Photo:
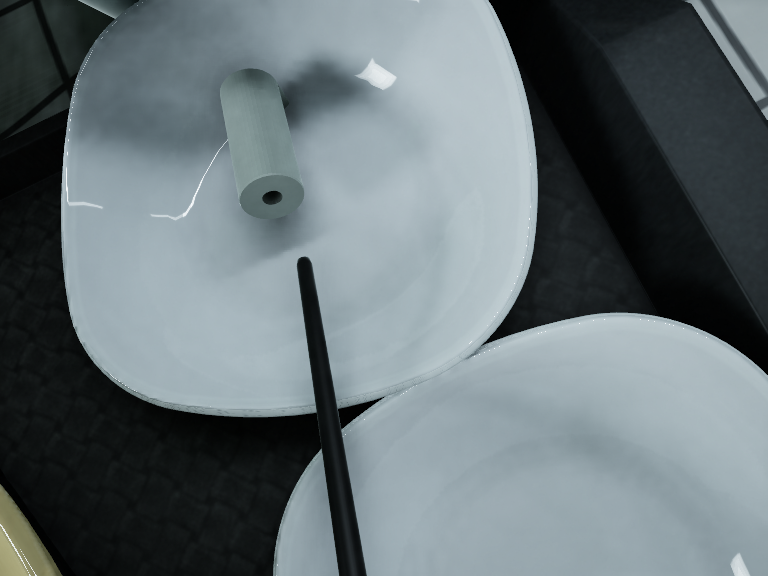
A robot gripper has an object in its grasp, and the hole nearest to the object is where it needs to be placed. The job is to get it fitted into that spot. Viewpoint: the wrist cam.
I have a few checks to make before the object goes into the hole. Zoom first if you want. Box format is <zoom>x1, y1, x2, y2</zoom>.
<zoom>160, 150, 370, 360</zoom>
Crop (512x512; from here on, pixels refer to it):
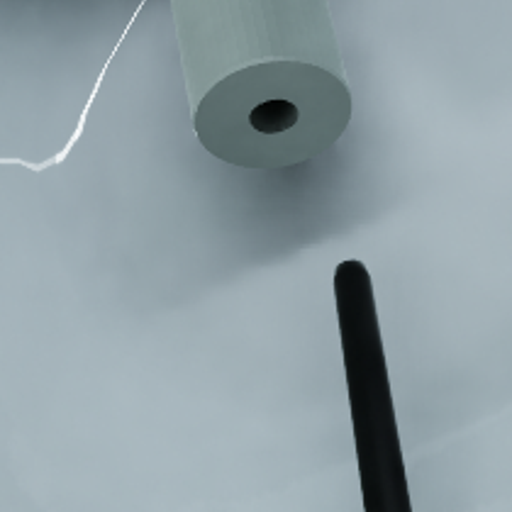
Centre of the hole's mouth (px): (274, 116)
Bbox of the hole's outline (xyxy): [249, 99, 298, 133]
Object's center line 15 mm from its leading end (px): (370, 397)
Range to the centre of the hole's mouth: 18.2 cm
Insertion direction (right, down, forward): [-0.24, -0.81, 0.53]
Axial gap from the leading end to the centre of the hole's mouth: 20.7 mm
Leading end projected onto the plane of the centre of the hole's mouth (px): (313, 108)
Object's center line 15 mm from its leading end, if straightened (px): (379, 391)

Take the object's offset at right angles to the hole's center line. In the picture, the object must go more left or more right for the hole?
More left

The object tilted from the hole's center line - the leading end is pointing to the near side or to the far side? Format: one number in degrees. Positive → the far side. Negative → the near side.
-3
